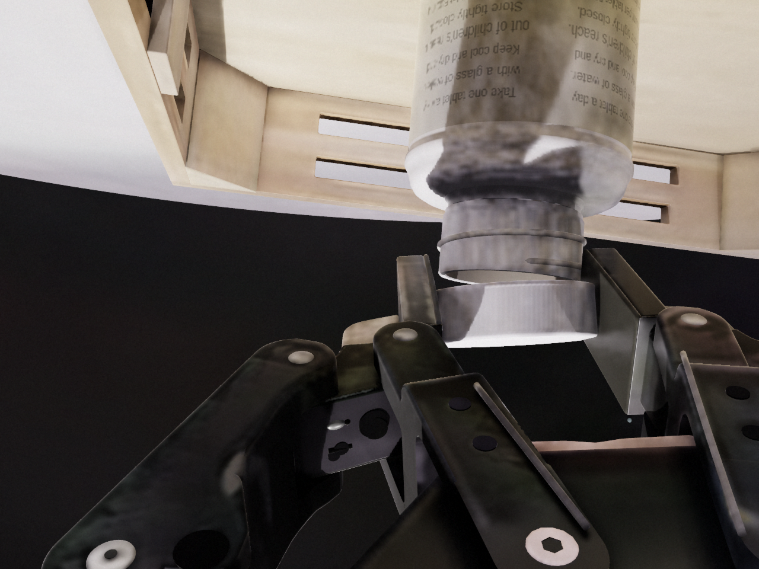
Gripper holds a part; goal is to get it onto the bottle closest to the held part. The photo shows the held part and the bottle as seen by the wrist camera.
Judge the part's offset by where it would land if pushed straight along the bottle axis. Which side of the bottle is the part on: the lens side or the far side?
the lens side
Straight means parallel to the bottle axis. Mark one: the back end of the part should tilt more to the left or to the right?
left
